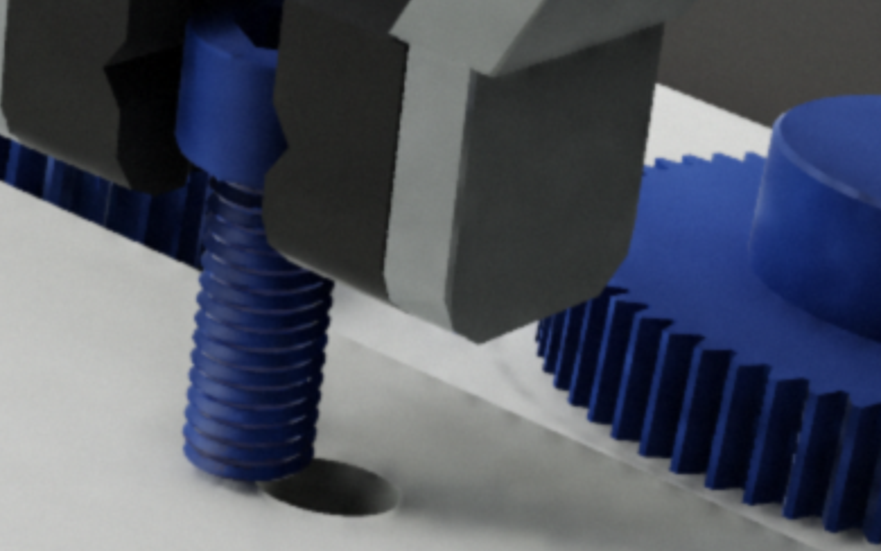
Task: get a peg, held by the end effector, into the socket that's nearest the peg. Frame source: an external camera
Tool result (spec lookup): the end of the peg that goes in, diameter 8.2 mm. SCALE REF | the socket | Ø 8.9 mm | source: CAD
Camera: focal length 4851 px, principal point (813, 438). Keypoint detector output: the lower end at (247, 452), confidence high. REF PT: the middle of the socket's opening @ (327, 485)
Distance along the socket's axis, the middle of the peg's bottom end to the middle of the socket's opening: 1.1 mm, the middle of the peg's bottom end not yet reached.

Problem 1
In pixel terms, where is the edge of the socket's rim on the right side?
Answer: (399, 497)
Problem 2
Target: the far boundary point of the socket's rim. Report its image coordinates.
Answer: (331, 459)
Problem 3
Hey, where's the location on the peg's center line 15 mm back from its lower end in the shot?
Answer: (272, 232)
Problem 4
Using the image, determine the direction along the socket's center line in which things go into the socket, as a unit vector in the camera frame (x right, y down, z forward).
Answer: [-0.20, 0.92, 0.34]
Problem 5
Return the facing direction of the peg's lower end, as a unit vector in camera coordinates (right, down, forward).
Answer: [-0.15, 0.89, 0.43]
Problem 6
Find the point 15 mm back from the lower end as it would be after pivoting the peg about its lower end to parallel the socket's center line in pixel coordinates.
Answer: (286, 226)
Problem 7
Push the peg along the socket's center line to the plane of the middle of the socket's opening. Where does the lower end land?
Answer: (244, 468)
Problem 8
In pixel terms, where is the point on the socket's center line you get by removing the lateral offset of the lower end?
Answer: (330, 469)
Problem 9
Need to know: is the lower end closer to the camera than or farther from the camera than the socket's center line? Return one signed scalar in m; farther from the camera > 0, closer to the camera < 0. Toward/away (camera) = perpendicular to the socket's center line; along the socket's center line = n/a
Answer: +0.0004
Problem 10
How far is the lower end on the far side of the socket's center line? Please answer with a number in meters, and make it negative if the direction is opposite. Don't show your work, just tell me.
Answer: +0.0004
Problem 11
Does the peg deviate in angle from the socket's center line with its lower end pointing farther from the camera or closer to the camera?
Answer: farther
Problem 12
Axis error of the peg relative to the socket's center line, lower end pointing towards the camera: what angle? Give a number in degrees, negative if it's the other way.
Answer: -5
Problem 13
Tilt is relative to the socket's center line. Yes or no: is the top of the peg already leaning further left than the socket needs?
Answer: yes
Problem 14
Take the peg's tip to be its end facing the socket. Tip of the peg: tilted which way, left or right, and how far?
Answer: 3° to the right
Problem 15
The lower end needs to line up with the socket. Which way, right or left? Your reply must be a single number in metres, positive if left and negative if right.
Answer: -0.0052
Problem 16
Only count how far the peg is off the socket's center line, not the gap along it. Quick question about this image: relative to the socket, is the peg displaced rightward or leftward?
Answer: It's displaced leftward.
